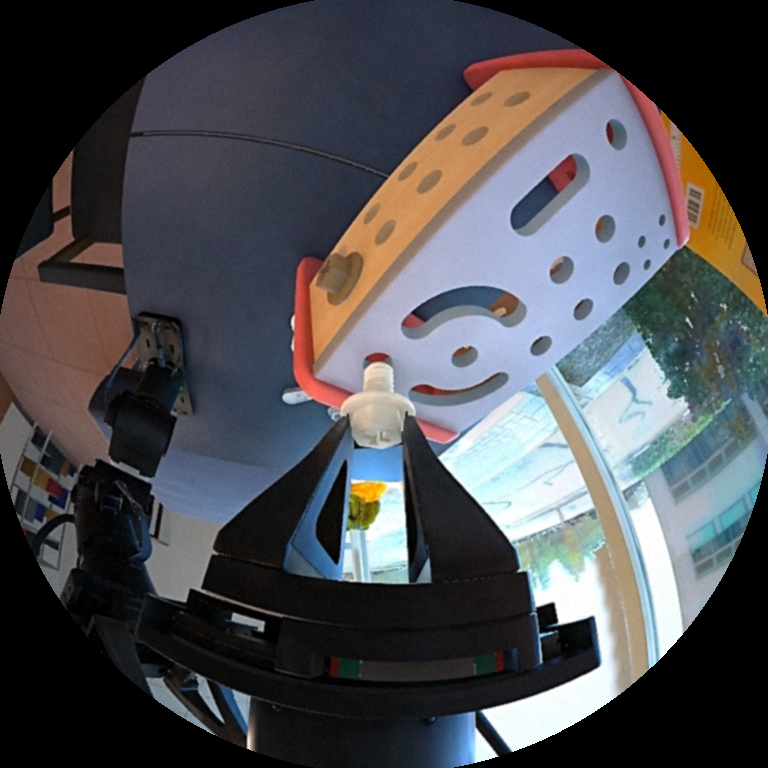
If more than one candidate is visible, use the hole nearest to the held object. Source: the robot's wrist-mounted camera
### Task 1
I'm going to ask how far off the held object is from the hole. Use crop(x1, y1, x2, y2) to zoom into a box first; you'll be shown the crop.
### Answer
crop(290, 320, 440, 470)
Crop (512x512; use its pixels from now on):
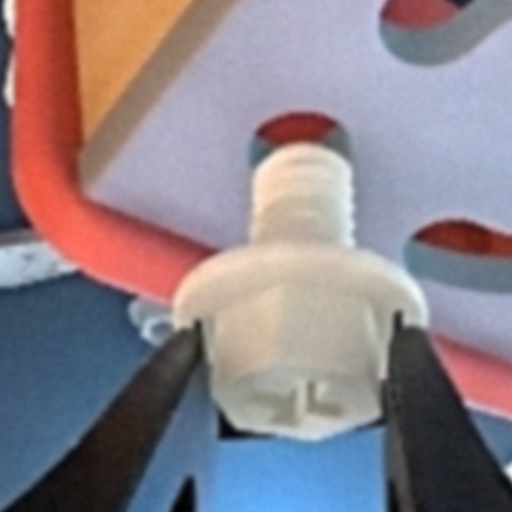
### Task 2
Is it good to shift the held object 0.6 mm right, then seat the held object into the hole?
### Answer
No. That move goes the wrong way. Swing the held object's back end 7° right and 3° to the near side, pivoting on its leading end. Shift the held object 0.6 mm left. Then push it straight in.
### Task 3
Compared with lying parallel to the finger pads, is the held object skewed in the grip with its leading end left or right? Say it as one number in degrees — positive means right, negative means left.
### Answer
0
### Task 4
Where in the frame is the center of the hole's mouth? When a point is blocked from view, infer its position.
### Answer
(299, 150)
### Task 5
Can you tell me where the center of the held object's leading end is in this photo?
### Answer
(306, 167)
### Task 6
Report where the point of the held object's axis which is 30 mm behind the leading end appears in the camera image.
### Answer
(302, 346)
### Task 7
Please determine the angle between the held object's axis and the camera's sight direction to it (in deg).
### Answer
49°
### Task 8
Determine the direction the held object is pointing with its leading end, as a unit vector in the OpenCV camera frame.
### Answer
[0.01, -0.79, 0.61]
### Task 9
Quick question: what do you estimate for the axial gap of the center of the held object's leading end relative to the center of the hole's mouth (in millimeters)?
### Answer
4.0 mm
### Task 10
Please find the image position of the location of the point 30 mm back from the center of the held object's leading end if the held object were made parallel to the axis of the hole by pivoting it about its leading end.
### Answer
(331, 336)
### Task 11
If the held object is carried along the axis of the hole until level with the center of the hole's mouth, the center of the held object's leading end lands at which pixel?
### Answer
(303, 148)
